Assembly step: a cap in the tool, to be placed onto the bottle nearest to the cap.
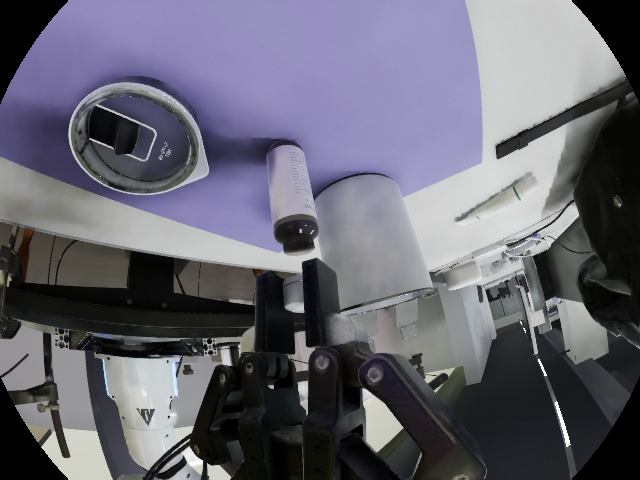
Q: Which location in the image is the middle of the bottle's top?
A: (299, 250)
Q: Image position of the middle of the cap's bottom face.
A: (304, 282)
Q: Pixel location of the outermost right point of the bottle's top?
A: (315, 247)
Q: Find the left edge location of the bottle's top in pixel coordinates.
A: (283, 252)
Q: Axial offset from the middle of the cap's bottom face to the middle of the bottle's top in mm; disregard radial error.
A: 15.6 mm
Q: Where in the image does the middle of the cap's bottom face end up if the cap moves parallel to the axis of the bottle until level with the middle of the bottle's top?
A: (299, 253)
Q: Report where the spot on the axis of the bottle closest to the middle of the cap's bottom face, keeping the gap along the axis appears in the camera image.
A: (304, 279)
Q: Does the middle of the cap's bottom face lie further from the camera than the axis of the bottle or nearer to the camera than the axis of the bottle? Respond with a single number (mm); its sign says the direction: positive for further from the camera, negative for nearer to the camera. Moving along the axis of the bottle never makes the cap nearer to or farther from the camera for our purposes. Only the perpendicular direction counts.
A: 5.2
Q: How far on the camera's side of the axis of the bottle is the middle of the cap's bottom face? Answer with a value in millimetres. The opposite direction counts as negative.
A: -5.2
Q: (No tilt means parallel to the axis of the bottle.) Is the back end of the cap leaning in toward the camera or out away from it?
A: toward
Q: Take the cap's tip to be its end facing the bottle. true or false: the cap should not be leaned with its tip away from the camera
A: true
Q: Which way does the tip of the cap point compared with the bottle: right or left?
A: Right
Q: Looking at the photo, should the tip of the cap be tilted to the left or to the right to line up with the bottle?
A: To the left.
